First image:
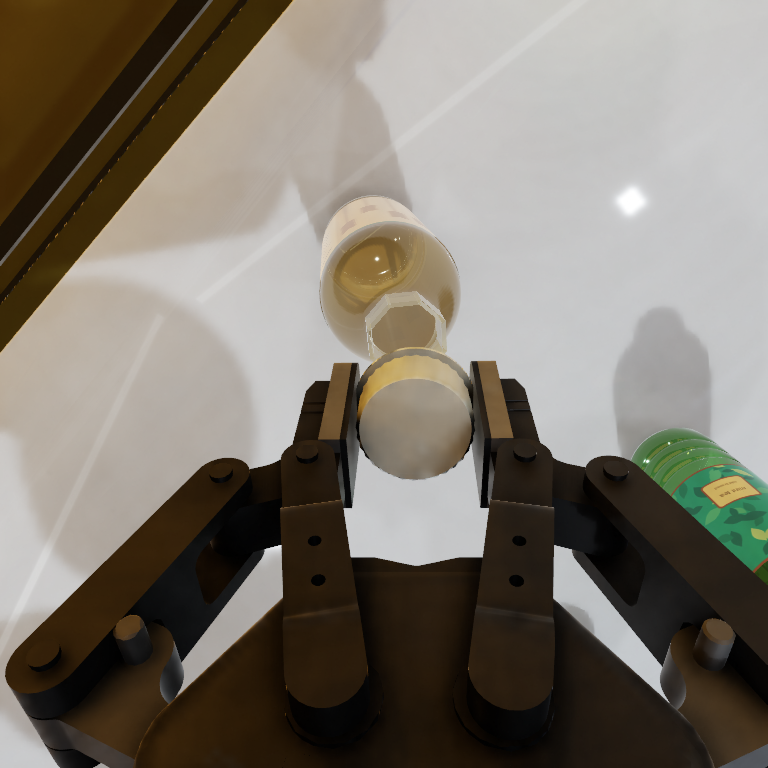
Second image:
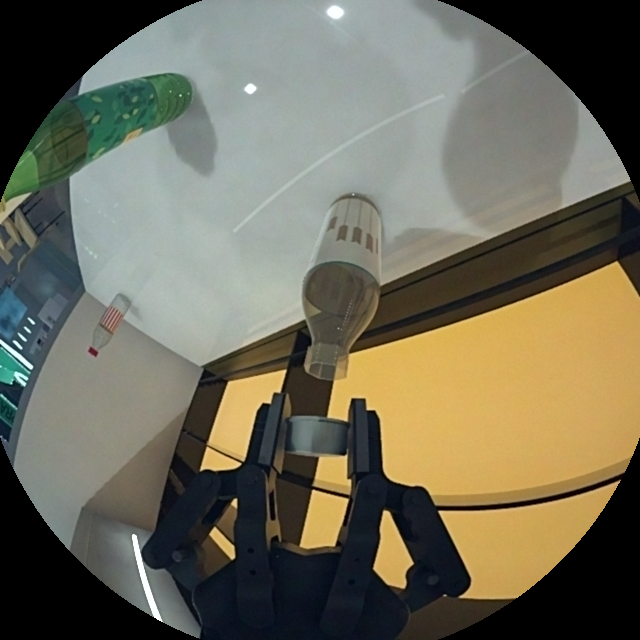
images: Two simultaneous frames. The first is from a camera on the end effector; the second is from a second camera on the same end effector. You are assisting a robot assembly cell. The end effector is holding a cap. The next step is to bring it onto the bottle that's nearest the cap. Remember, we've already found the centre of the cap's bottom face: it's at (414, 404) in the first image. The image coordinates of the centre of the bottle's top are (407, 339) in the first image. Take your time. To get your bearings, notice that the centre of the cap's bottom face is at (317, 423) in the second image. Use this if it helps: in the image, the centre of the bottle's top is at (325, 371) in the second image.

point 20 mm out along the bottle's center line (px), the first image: (415, 360)
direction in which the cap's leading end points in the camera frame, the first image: [0.04, -0.38, 0.92]
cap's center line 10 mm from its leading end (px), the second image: (316, 442)
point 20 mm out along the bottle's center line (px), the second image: (319, 404)
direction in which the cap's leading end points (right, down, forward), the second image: [0.07, -0.80, 0.59]
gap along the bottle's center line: 32 mm
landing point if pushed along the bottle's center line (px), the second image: (329, 366)
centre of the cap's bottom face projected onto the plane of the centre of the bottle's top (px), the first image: (402, 364)
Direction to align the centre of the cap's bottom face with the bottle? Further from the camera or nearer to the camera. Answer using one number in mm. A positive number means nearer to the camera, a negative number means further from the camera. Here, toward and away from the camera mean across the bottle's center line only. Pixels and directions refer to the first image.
7
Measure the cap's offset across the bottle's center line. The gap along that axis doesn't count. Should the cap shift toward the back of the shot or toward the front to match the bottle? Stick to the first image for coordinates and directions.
Toward the front
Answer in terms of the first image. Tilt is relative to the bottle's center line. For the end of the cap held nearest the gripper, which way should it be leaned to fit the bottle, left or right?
right
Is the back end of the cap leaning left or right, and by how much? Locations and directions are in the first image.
Left, 7°
